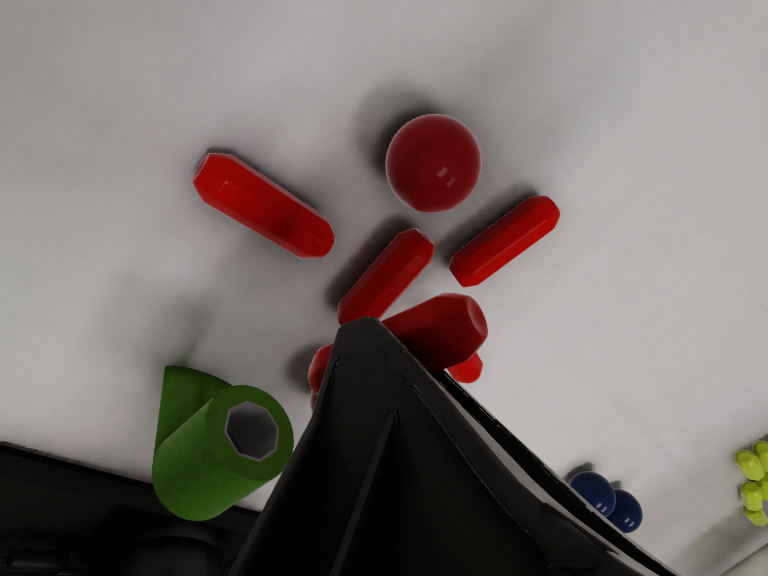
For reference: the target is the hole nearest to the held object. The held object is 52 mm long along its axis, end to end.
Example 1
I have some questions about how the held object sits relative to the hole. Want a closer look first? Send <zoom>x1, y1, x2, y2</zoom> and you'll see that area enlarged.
<zoom>180, 220, 530, 570</zoom>
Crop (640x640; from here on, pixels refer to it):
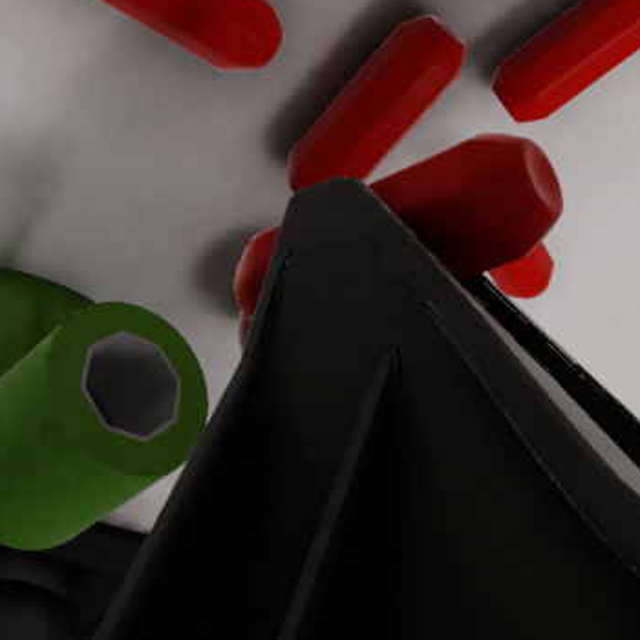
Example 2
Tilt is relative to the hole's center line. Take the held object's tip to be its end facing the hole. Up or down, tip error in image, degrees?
Up 12°
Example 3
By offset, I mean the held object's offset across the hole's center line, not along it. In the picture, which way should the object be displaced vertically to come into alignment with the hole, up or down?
Up
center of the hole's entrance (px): (133, 384)
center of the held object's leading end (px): (258, 293)
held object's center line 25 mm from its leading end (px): (381, 243)
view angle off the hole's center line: 41°
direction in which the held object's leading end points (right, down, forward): [-0.79, 0.39, 0.48]
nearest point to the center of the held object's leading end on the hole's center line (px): (255, 290)
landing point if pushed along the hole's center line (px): (136, 386)
